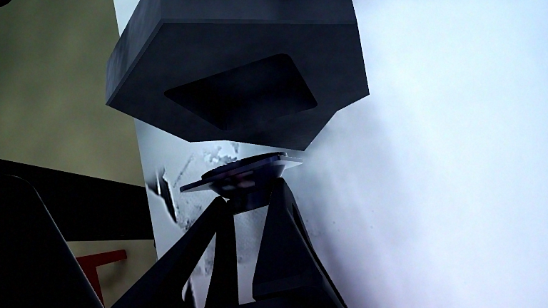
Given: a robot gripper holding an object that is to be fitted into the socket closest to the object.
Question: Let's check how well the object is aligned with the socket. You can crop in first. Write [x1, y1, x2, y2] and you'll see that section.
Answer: [70, 30, 320, 280]
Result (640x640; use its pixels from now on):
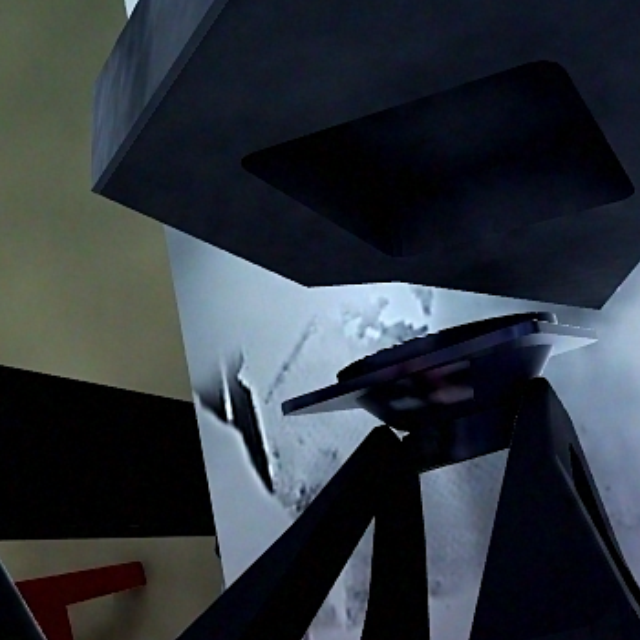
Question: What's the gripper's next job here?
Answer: Tilt the object's rear end 9.1° to the left and 7.5° nearer to the camera, pivoting on its leading end. Shift the object 5.6 mm to the right and 35.4 mm nearer to the camera. Then guide it straight in.
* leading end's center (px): (446, 342)
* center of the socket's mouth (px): (457, 180)
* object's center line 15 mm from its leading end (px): (465, 411)
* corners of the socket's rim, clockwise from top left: (229, 160), (556, 53), (639, 195), (395, 260)
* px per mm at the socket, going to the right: 5.7
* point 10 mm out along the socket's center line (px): (464, 232)
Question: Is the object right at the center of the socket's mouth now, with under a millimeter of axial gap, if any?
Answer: no
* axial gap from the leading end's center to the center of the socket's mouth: 19.5 mm
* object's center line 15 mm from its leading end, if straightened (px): (454, 412)
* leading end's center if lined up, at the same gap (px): (470, 284)
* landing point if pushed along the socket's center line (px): (437, 256)
